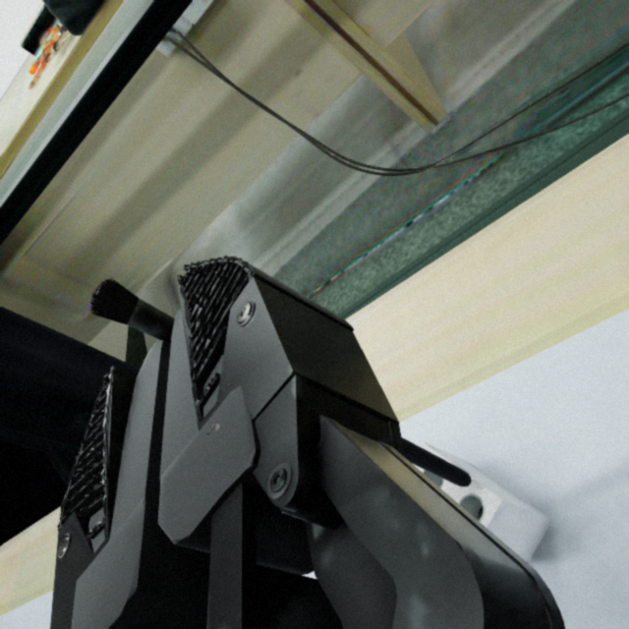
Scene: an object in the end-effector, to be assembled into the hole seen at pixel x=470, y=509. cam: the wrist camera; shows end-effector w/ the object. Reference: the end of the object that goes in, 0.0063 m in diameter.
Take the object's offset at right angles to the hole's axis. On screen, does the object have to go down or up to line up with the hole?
Down
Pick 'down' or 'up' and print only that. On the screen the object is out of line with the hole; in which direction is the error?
up
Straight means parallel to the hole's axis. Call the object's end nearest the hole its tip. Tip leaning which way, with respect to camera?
Toward the camera.
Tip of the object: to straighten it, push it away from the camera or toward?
Away
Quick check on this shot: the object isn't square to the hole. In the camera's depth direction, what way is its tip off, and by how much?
Toward the camera, 9°
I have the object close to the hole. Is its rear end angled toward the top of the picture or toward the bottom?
Top
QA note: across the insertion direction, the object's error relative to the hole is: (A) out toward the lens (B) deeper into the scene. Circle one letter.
B
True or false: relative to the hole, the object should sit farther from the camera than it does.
False
